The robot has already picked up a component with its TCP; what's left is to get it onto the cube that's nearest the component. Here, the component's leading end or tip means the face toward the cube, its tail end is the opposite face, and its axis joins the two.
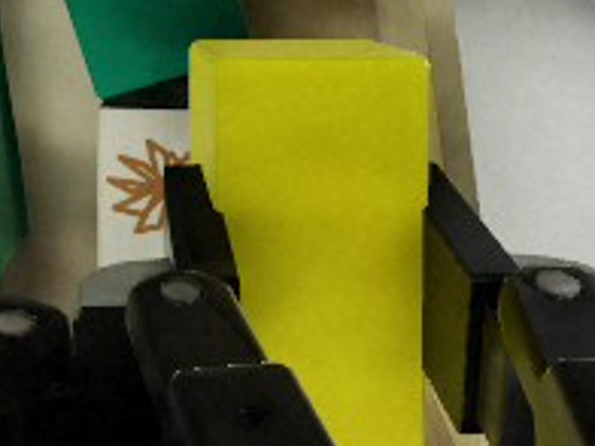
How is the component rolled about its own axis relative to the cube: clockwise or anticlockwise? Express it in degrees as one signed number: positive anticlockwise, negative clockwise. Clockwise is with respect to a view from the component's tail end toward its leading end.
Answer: 1
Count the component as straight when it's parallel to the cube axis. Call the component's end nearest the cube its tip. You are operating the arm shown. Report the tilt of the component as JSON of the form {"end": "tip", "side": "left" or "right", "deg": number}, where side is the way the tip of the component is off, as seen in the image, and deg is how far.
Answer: {"end": "tip", "side": "left", "deg": 6}
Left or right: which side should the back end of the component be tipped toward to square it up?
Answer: Left
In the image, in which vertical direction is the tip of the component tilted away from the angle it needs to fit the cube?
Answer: Down
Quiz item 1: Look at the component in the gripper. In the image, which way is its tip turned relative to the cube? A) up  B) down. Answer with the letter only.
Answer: B
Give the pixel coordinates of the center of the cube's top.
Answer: (182, 193)
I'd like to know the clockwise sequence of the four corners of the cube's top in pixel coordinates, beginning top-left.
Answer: (96, 104), (273, 109), (269, 282), (94, 275)
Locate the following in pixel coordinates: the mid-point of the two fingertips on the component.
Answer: (296, 221)
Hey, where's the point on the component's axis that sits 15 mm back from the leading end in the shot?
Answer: (297, 251)
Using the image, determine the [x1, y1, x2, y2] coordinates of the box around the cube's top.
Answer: [94, 104, 273, 282]
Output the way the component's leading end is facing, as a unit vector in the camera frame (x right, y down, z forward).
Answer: [-0.02, -0.06, 1.00]
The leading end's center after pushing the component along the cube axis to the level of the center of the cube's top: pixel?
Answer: (275, 196)
